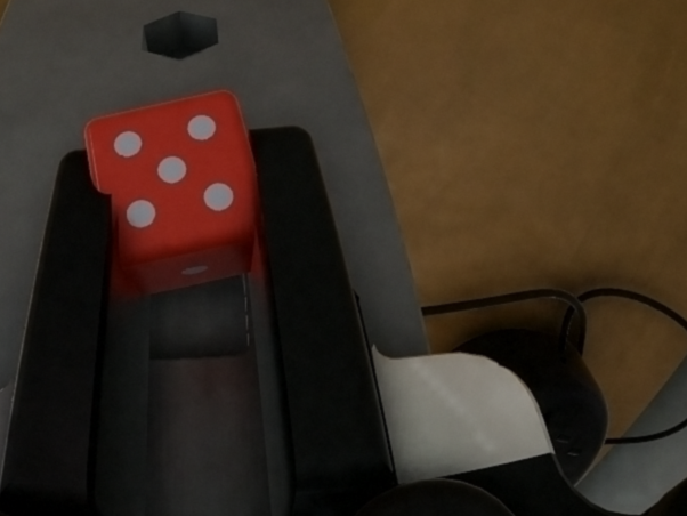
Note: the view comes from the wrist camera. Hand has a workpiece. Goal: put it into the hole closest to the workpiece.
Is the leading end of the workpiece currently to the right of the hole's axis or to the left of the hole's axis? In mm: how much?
2.4 mm right

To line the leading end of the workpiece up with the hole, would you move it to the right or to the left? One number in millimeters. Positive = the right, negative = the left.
-2.4

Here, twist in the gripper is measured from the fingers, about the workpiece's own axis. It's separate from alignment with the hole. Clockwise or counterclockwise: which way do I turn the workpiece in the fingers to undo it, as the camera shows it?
clockwise

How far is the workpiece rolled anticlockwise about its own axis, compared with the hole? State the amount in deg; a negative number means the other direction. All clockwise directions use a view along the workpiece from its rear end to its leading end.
10

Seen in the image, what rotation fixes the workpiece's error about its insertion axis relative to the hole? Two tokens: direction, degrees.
clockwise 10

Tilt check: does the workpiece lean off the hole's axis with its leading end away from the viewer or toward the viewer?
away

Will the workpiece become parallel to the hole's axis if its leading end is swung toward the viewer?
yes

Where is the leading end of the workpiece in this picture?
(185, 222)

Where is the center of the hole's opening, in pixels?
(179, 299)

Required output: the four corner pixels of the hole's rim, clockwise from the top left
(118, 249), (241, 241), (249, 355), (110, 361)

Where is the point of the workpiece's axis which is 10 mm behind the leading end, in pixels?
(177, 190)

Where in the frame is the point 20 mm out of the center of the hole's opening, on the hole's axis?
(159, 206)

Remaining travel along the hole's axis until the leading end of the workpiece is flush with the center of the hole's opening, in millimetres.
16.5 mm

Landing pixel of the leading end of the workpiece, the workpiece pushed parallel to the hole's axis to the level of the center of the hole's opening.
(197, 296)

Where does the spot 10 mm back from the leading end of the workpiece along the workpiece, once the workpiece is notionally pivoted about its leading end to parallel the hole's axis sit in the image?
(174, 162)
